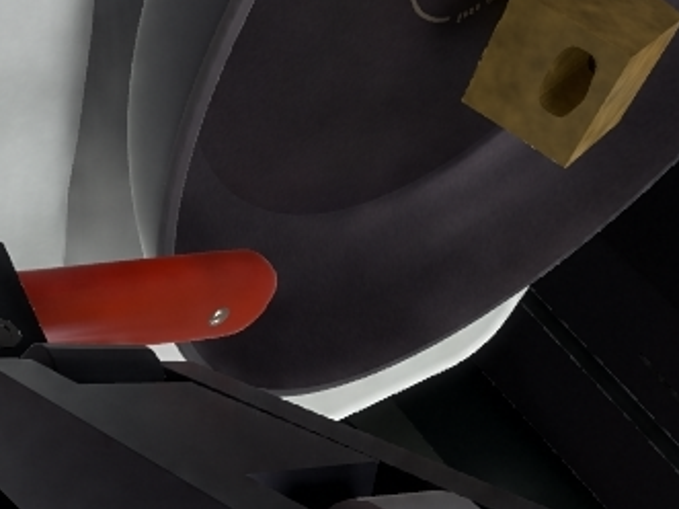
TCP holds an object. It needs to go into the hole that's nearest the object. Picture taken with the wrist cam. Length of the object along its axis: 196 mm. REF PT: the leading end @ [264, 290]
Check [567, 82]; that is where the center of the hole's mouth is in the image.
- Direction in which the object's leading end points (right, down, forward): [0.69, -0.10, 0.72]
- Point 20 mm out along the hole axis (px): [539, 103]
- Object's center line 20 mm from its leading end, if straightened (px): [202, 334]
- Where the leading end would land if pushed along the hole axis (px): [564, 76]

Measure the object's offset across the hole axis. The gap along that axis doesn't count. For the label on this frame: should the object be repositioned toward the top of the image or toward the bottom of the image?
Bottom

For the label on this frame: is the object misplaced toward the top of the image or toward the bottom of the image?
Top

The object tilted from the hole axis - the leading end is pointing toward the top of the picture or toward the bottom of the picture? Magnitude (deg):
19° down

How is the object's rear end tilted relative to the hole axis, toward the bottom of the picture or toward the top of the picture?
Up

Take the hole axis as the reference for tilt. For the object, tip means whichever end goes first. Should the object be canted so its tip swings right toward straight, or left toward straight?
Left
